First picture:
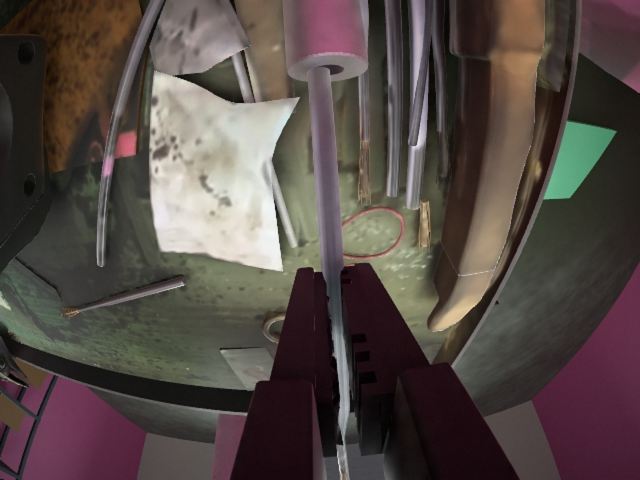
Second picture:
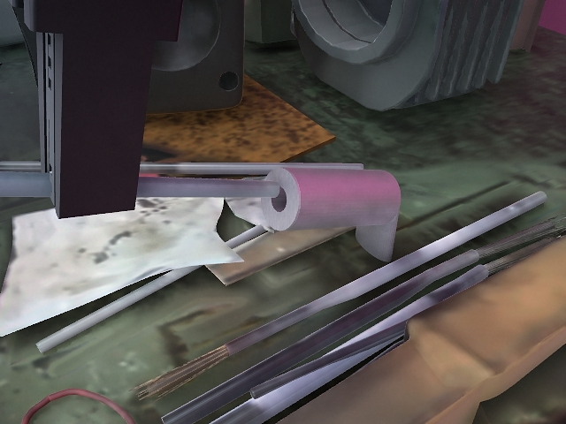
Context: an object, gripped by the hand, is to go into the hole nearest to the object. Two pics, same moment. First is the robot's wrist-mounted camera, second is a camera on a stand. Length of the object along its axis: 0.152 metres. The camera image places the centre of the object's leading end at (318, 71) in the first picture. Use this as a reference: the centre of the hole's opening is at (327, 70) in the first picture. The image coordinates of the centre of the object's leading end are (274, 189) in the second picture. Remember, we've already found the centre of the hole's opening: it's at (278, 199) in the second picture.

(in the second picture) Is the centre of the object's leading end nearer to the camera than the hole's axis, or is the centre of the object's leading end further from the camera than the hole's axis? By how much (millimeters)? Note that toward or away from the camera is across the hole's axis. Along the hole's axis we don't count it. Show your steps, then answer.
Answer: The second picture: leading end at (274, 189), hole at (278, 199)
The first picture: leading end at (318, 71), hole at (327, 70)
Let g be the gap along the axis, d the offset away from the second picture's camera, and s the offset downward in the second picture
s ≈ -2.8 mm
In the second picture it looks 1.1 mm out along the axis: 0.8 g + 0.6 d + 0.01 s = 1.1
In the first picture it looks -2.0 mm across the axis (right is positive): -0.9 d + 0.44 s = -2.0
Solving: g = 0.8 mm, d = 0.9 mm
=> further, 0.9 mm
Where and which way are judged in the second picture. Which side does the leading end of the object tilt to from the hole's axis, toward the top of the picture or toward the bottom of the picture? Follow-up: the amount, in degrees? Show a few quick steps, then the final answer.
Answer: Leading end at (274, 189)
50 mm back along its center line: (94, 187)
If it were straight, that would be at (93, 189)
The difference has a component of 2.5 px toward the top of the picture
At about 4.51 px/mm, that's 2.5 / 4.51 = 0.6 mm
Its tail end leans asin(0.6 / 50) = 1° that way, so its leading end points toward the bottom of the picture
=> down, 1 deg
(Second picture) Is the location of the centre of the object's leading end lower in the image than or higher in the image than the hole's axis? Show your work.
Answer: Leading end at (274, 189), hole at (278, 199)
Gap along the axis ≈ 0.8 mm
Pushed straight in, it lands at (276, 189)
Its miss has a component of 10.1 px toward the top of the picture
Scale that way ≈ 3.55 px/mm
Offset = 10.1 / 3.55 = 2.8 mm
=> higher
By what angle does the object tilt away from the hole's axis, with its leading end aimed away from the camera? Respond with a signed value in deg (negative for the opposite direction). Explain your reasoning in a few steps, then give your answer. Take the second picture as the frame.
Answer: If it were straight, the object would be seen about 53° from end-on
It's seen about 53° from end-on
Its tail end leans 53 - 53 = 0°
=> 0
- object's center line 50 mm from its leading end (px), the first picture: (335, 294)
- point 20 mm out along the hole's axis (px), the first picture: (335, 156)
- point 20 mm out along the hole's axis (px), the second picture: (216, 200)
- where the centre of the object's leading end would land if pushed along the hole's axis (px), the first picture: (318, 67)
